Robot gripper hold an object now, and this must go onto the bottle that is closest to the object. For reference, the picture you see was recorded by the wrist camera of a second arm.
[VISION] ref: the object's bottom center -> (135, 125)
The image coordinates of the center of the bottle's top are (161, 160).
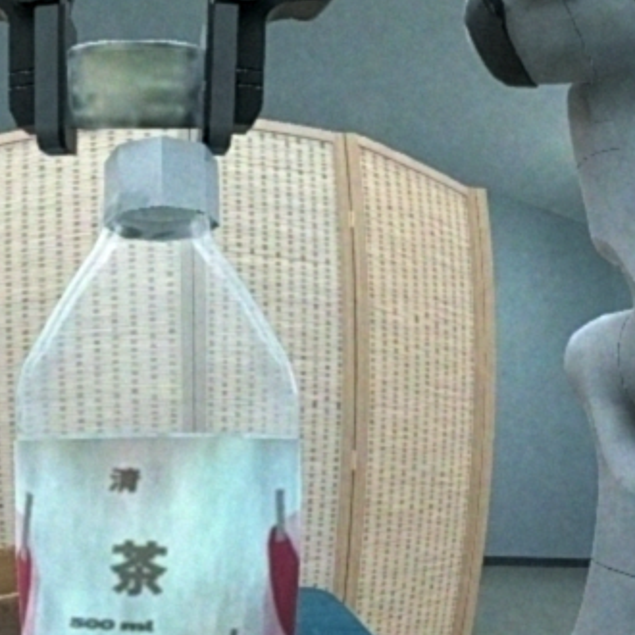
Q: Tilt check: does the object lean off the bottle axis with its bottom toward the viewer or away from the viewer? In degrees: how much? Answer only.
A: away, 33.2°

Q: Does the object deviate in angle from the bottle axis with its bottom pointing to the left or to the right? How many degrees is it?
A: left, 1.1°

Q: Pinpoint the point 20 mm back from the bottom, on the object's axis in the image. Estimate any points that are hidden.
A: (136, 50)

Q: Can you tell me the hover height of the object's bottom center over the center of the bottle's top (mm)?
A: 10.2 mm

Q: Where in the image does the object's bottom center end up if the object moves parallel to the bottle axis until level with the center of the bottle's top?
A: (136, 159)

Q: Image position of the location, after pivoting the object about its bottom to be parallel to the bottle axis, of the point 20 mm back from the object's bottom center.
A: (135, 64)
